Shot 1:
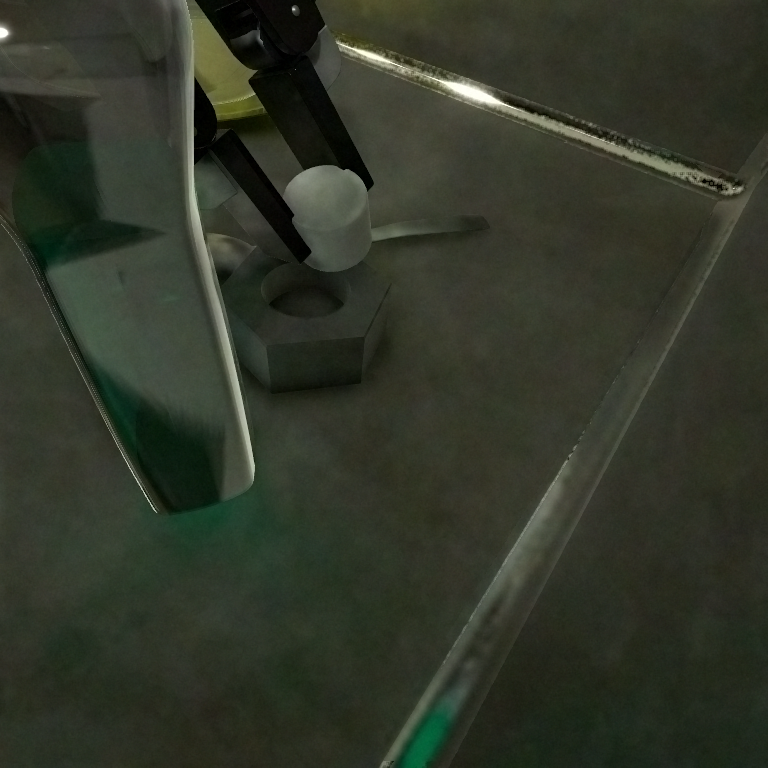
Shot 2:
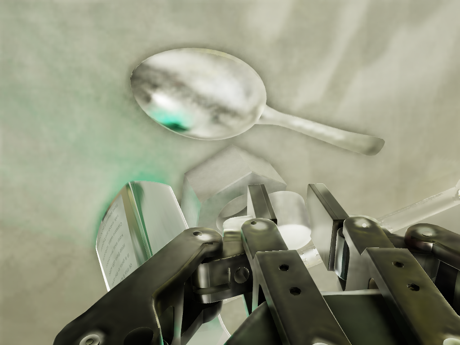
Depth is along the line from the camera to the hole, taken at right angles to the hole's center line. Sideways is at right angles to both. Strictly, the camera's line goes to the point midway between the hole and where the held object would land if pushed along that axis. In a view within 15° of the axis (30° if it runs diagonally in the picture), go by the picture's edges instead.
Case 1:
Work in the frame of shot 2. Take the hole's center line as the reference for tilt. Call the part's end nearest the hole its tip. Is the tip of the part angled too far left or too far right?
Too far right
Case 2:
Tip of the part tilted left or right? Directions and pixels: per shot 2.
Right
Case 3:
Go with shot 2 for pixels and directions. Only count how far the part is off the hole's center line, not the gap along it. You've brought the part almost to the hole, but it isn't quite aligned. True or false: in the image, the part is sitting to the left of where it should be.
False
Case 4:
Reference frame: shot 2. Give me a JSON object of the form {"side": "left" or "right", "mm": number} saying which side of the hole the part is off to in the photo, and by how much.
{"side": "right", "mm": 16.8}
